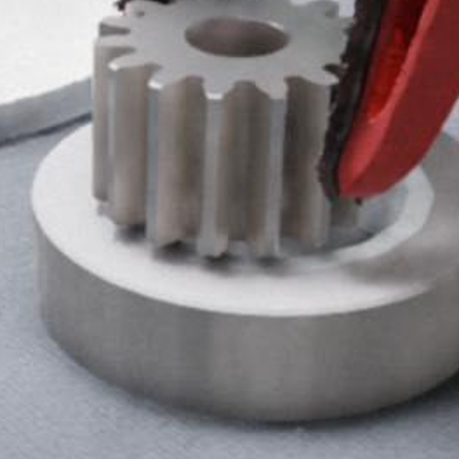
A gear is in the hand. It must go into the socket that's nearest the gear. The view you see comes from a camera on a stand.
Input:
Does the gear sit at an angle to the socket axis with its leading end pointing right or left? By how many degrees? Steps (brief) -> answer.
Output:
Leading end at [230, 190]
20 mm back along its center line: [235, 71]
If it were straight, that would be at [234, 72]
The difference has a component of 1.6 px right
At about 6.79 px/mm, that's 1.6 / 6.79 = 0.2 mm
Its tail end leans asin(0.2 / 20) = 1° that way, so its leading end points left
Answer: left, 1°
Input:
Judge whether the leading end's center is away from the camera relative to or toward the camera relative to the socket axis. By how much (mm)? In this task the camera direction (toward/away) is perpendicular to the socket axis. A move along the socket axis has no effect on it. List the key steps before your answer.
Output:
Leading end at [230, 190], socket at [265, 186]
Gap along the axis ≈ 1.8 mm
Pushed straight in, it lands at [229, 200]
Its miss has a component of 16.0 px toward the camera
Scale that way ≈ 3.08 px/mm
Offset = 16.0 / 3.08 = 5.2 mm
Answer: toward, 5.2 mm
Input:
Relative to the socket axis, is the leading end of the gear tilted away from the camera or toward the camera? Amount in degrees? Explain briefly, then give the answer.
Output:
Leading end at [230, 190]
20 mm back along its center line: [235, 71]
If it were straight, that would be at [234, 72]
The difference has a component of 0.8 px away from the camera
At about 2.83 px/mm, that's 0.8 / 2.83 = 0.3 mm
Its tail end leans asin(0.3 / 20) = 1° that way, so its leading end points toward the camera
Answer: toward, 1°
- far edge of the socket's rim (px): [266, 123]
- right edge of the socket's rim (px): [408, 190]
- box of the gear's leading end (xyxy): [93, 131, 370, 259]
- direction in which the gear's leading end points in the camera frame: [0.01, 0.86, 0.51]
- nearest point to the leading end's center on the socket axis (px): [265, 176]
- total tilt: 1°
